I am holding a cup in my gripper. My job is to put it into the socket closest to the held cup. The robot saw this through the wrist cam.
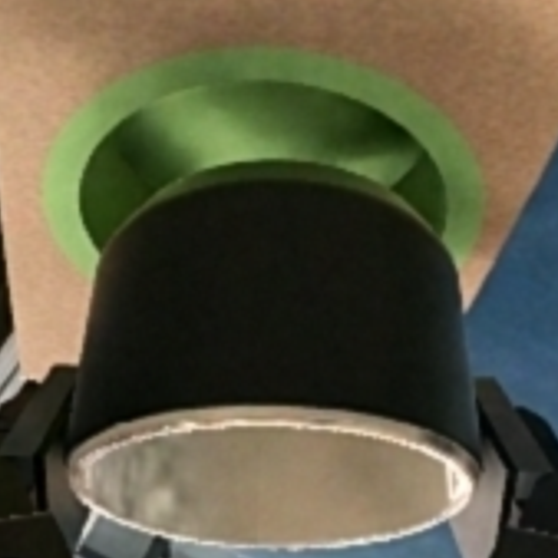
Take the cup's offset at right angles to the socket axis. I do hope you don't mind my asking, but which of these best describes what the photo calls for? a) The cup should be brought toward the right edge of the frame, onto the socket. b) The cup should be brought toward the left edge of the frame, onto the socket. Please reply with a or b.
b

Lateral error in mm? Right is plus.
2.7 mm

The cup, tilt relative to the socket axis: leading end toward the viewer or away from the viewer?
toward

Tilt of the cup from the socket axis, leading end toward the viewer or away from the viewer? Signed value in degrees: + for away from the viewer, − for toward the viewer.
-6

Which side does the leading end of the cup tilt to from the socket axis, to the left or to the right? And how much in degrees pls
1° left
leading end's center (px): [278, 248]
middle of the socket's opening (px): [262, 218]
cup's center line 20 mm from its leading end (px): [275, 360]
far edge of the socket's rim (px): [259, 322]
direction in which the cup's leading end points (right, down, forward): [0.03, -0.90, 0.43]
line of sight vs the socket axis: 50°
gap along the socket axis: 6.6 mm
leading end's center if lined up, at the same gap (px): [261, 249]
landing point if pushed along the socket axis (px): [279, 217]
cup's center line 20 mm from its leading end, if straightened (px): [274, 353]
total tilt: 6°
